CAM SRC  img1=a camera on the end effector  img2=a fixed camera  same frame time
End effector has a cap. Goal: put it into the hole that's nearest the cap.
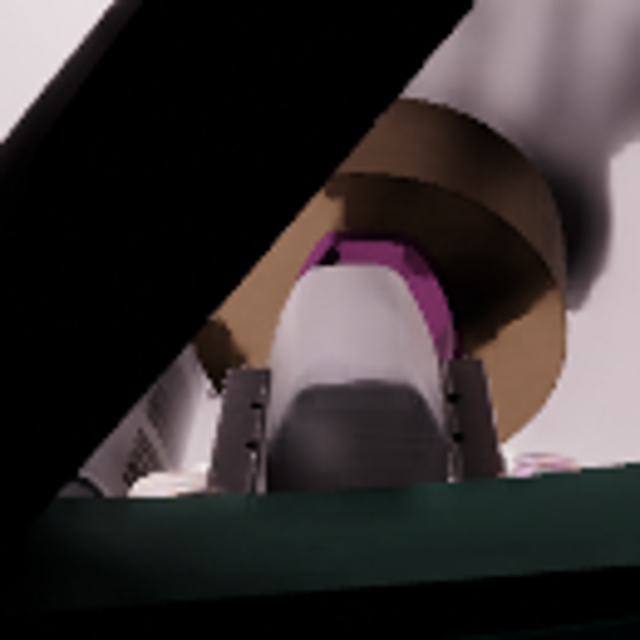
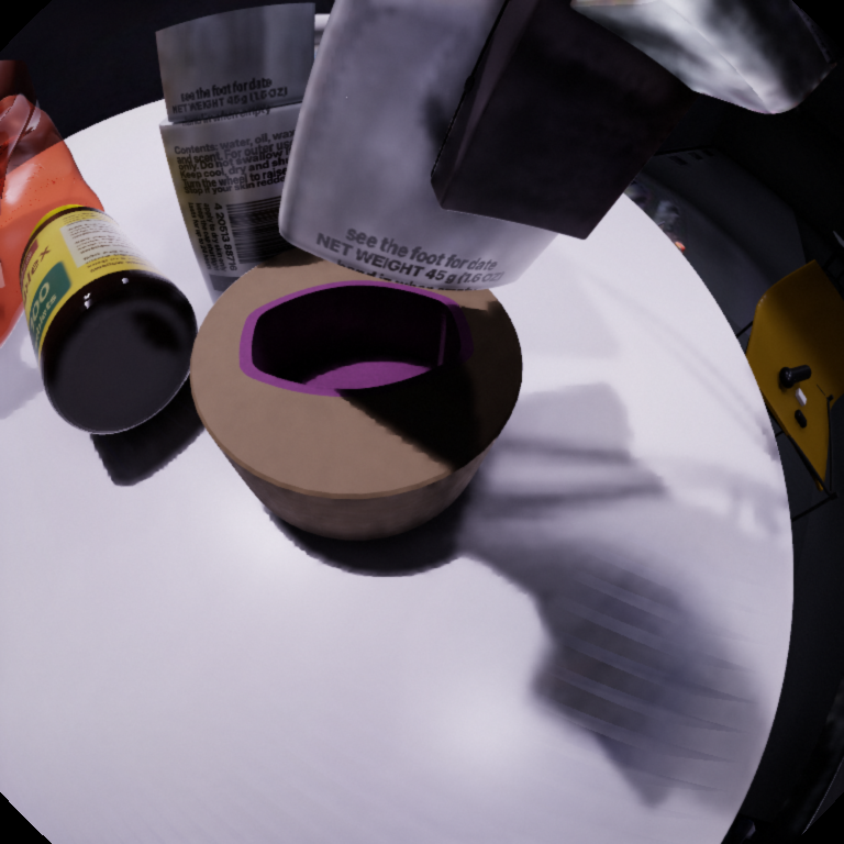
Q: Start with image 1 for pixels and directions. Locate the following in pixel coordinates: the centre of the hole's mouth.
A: (375, 338)
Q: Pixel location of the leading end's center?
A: (352, 383)
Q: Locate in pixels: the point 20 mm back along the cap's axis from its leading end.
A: (356, 435)
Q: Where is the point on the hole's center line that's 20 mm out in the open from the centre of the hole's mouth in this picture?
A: (364, 401)
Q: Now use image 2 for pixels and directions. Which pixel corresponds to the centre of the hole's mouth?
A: (355, 330)
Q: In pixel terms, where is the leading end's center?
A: (409, 227)
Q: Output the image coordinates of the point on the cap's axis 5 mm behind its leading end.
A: (419, 207)
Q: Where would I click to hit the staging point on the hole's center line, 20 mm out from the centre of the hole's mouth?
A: (355, 258)
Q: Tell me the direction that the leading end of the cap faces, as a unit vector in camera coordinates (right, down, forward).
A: [-0.37, 0.37, 0.85]
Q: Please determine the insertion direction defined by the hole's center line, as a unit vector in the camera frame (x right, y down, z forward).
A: [-0.12, 0.50, 0.86]
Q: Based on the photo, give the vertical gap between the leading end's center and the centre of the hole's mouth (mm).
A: 26.2
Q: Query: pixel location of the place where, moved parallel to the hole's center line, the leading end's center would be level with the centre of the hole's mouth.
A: (397, 324)
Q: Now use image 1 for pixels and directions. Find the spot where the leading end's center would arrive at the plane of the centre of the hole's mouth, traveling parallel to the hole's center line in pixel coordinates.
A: (368, 300)
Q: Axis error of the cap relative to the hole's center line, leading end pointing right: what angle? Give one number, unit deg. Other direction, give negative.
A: -6
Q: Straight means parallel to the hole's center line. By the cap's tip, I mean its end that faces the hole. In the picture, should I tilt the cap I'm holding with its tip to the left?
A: No
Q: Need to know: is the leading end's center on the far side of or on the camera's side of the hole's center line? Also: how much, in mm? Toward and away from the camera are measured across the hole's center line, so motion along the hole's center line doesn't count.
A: 9.4 mm to the camera's side
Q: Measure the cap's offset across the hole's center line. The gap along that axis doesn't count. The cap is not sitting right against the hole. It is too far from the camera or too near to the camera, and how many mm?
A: Too near to the camera, by 9.4 mm.
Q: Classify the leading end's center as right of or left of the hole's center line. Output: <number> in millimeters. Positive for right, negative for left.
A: -2.7
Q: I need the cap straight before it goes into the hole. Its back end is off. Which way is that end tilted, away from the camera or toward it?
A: Toward the camera.
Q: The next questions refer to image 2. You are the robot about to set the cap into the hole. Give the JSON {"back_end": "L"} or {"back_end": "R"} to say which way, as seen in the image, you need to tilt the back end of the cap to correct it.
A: {"back_end": "L"}
